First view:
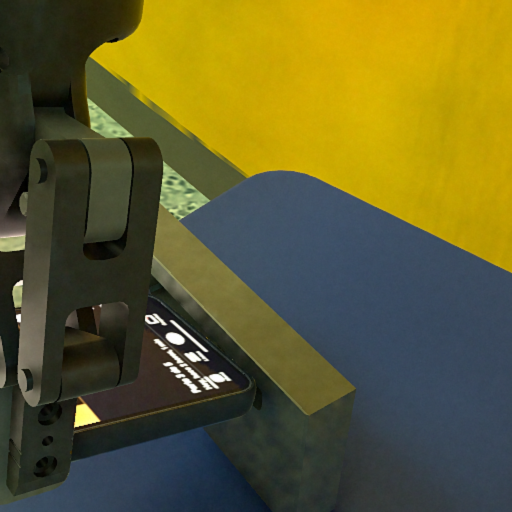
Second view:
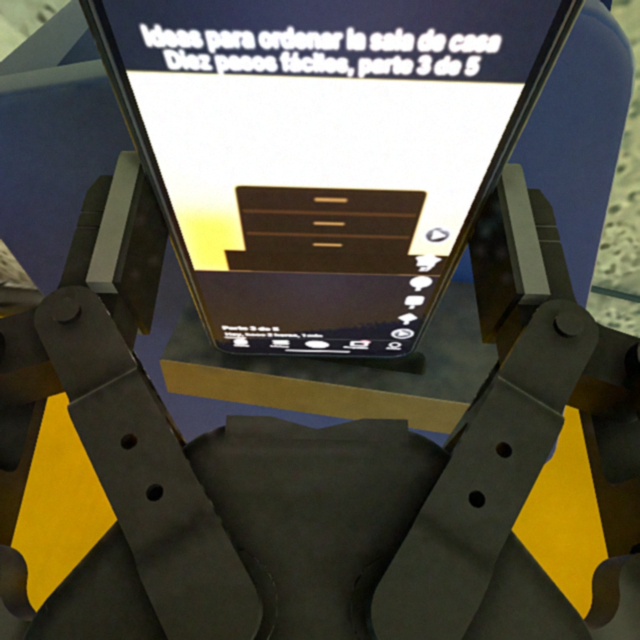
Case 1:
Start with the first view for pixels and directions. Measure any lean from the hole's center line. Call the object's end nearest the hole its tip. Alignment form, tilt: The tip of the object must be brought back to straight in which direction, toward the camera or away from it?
The tip must be brought back 12° toward the camera.
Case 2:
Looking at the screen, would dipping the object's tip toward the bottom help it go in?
No
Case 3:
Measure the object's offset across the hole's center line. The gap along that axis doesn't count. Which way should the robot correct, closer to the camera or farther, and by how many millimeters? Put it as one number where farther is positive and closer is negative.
+3.9 mm
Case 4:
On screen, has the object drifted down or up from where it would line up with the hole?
Down
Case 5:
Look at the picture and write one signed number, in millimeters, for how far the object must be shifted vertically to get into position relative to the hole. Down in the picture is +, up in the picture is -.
-3.5 mm
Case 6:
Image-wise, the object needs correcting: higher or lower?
Higher
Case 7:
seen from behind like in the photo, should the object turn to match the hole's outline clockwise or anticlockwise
clockwise
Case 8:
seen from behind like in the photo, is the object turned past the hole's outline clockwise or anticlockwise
anticlockwise
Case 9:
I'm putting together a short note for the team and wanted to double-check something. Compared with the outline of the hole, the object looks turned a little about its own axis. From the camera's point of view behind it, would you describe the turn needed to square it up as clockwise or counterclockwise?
Clockwise
